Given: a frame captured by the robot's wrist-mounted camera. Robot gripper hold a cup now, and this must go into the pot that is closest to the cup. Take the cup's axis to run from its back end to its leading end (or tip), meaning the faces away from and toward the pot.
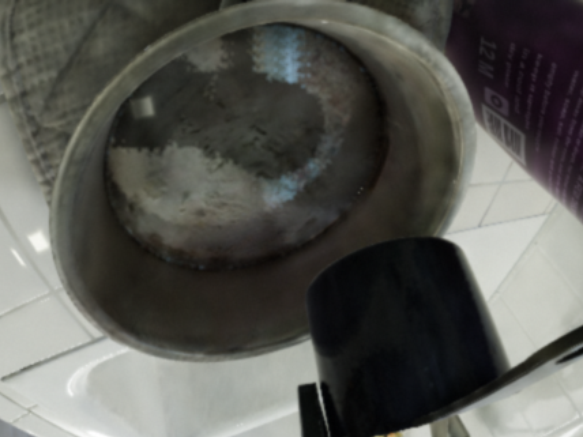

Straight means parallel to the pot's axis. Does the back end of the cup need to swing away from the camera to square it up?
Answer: No

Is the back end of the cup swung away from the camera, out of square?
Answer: Yes

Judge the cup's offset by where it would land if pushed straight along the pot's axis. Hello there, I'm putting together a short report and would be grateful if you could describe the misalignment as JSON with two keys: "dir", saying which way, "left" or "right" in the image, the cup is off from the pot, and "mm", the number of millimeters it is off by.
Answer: {"dir": "right", "mm": 22}

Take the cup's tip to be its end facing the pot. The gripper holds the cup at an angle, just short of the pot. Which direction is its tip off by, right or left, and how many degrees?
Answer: Right, 14.0 degrees

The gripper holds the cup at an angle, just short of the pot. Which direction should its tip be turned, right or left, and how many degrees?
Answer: Left, 14.0 degrees

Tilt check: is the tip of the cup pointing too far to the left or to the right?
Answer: right

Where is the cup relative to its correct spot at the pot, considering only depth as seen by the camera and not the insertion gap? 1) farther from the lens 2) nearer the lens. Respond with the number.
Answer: 1

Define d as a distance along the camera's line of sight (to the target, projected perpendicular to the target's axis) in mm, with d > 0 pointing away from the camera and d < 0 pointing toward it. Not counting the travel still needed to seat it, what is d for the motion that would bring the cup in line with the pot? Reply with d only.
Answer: -35
